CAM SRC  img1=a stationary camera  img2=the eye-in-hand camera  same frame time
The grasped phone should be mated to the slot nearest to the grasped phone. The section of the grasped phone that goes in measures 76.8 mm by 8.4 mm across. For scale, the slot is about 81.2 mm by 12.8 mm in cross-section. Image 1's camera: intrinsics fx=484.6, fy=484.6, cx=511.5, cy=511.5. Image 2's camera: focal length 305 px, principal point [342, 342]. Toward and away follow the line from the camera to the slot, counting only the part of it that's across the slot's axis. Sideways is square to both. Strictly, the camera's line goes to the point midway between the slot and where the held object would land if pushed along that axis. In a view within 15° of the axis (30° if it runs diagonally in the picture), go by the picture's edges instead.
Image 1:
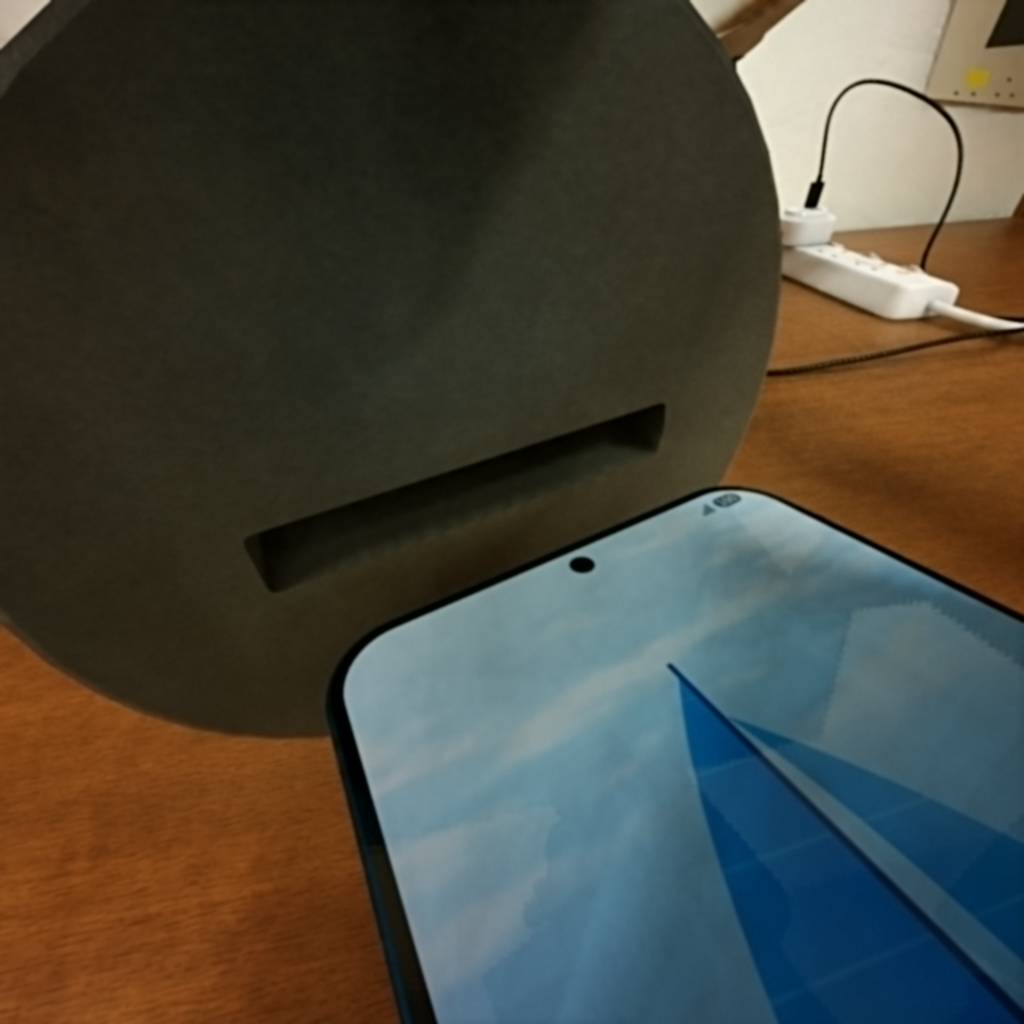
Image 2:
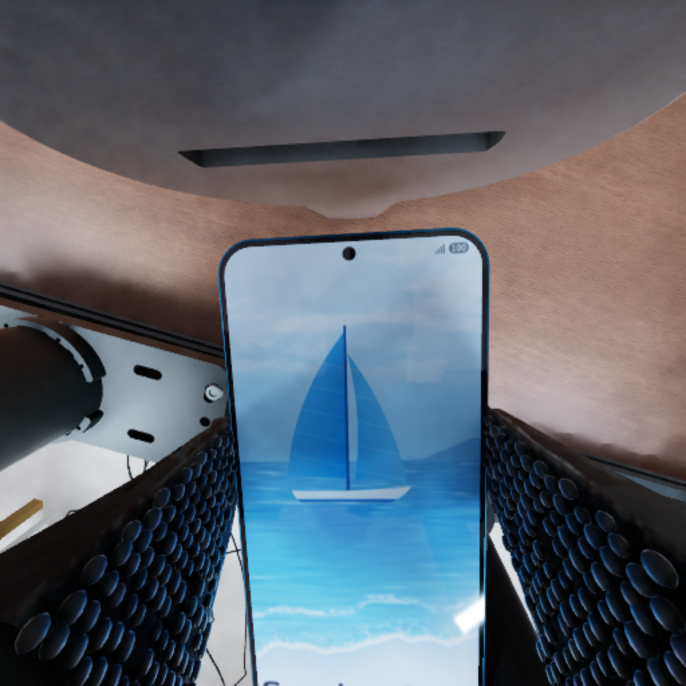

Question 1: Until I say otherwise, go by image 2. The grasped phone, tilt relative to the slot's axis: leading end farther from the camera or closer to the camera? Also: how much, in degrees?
7.0° farther
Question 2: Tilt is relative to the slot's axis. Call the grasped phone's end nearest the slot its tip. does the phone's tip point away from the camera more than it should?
yes
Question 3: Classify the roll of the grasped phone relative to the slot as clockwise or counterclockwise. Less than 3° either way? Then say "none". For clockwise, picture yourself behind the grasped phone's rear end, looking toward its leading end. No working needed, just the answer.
none
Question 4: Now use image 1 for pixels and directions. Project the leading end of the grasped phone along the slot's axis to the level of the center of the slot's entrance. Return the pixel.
[506, 493]
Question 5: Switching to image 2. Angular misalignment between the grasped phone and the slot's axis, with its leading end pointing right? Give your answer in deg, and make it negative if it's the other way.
0.1
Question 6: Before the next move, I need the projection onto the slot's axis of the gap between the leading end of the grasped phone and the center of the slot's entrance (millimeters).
20.4
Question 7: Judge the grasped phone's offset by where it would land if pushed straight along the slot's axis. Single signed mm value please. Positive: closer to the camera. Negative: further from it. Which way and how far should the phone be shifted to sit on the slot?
2.5
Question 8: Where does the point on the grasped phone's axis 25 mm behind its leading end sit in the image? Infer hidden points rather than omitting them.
[354, 322]
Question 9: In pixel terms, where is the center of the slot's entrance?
[338, 151]
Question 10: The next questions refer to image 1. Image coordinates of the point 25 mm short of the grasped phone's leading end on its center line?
[678, 673]
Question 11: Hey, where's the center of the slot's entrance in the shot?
[491, 487]
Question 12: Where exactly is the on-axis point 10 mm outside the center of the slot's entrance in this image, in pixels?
[517, 518]
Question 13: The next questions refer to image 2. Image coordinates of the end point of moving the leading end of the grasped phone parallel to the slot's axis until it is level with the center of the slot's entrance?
[350, 154]
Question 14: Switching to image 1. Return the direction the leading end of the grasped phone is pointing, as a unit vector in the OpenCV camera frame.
[-0.46, -0.46, 0.76]
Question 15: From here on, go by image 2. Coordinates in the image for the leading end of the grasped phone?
[352, 234]
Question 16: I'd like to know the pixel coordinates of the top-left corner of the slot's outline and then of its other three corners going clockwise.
[175, 151], [511, 130], [489, 151], [201, 167]
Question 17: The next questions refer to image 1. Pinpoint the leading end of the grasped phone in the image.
[565, 561]
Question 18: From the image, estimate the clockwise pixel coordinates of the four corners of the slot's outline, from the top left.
[239, 538], [669, 400], [659, 453], [270, 595]
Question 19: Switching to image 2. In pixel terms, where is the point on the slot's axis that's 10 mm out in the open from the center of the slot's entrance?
[339, 192]
